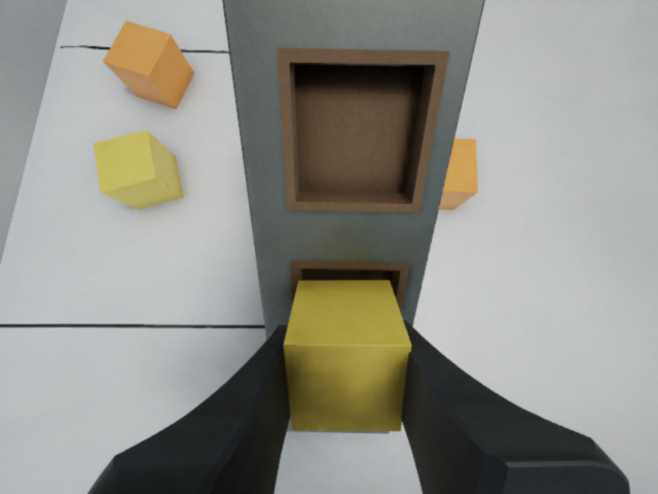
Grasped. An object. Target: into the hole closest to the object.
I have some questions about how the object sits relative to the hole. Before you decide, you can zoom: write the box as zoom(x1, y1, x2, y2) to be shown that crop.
zoom(210, 220, 470, 480)
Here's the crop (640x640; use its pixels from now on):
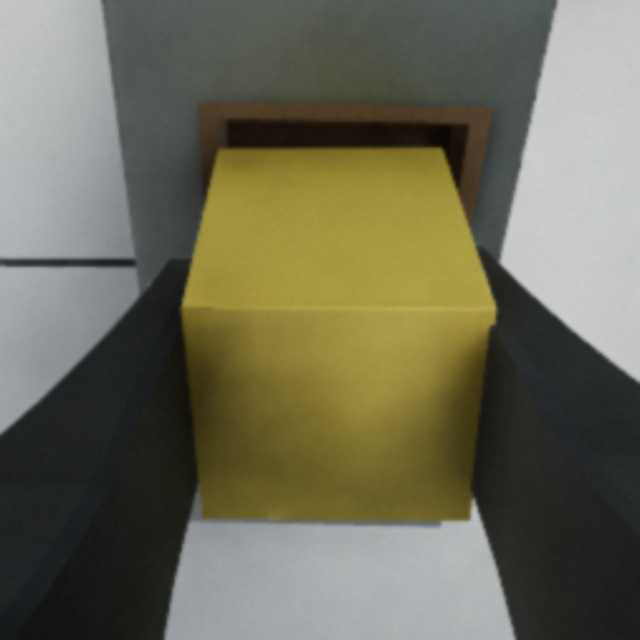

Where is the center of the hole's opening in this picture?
(338, 218)

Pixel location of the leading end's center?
(329, 240)

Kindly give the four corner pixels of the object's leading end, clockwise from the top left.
(217, 148), (442, 147), (428, 323), (229, 323)

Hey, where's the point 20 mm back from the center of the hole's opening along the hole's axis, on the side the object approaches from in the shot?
(343, 300)

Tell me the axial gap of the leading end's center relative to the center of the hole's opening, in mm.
3.7

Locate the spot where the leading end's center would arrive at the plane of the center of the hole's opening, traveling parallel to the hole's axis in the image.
(328, 227)

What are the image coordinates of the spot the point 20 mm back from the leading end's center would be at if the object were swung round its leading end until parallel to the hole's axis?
(333, 327)

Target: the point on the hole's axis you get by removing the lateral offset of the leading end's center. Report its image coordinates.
(338, 231)

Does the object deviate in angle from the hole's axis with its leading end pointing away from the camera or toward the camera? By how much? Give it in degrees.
6° away

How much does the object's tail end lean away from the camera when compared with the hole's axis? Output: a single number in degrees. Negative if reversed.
-6

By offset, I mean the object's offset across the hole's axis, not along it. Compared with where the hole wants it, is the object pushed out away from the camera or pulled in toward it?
Pushed out

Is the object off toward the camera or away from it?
away

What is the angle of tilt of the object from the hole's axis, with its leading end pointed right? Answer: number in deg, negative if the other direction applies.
0

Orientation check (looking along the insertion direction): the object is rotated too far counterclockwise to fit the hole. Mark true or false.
True

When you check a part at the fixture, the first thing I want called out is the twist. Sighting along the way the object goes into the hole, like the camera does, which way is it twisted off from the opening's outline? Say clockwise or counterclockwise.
counterclockwise

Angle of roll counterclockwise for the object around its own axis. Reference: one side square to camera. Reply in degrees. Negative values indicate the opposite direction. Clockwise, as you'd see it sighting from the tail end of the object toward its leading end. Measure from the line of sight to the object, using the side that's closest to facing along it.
-2
